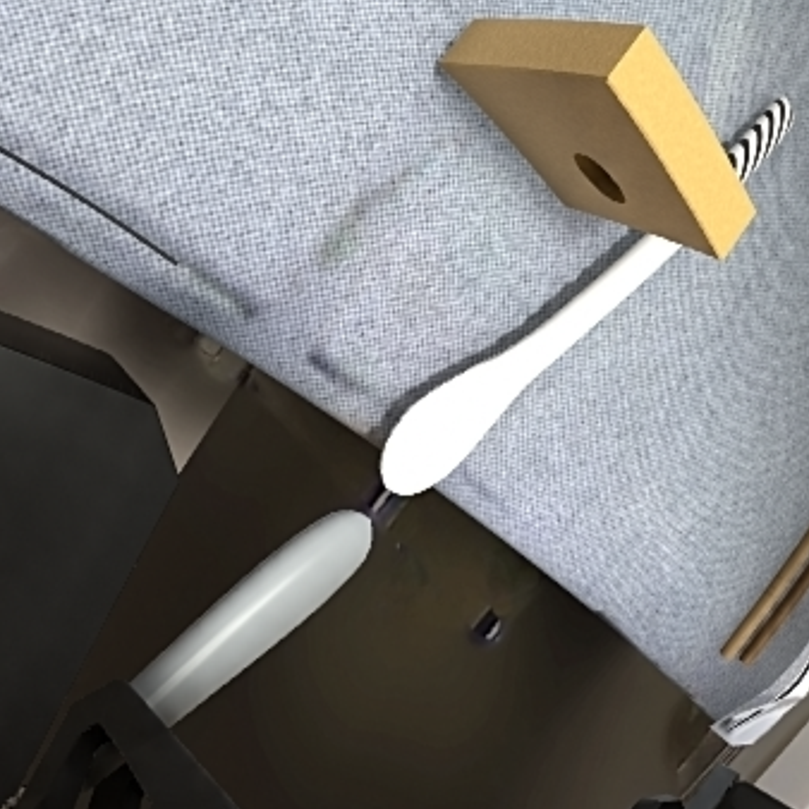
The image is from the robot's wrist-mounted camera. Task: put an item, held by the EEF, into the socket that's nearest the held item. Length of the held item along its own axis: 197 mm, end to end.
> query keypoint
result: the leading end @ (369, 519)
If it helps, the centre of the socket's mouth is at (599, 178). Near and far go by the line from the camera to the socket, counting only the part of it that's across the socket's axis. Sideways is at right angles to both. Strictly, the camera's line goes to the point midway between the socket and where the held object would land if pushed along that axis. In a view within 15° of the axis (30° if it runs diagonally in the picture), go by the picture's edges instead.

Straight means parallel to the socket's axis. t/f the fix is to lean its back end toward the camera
false
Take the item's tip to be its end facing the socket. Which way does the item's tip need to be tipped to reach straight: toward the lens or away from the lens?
Toward the lens, by 23°.
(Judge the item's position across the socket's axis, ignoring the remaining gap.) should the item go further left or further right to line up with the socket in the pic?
further left
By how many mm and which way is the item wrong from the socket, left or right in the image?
4.6 mm right
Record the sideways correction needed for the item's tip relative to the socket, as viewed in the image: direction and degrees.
Left, 11°
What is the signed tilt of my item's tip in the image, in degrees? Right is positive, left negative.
11°
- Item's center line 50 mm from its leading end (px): (205, 658)
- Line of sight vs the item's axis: 72 degrees
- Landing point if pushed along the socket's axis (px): (614, 193)
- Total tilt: 25 degrees
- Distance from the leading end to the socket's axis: 5.0 mm
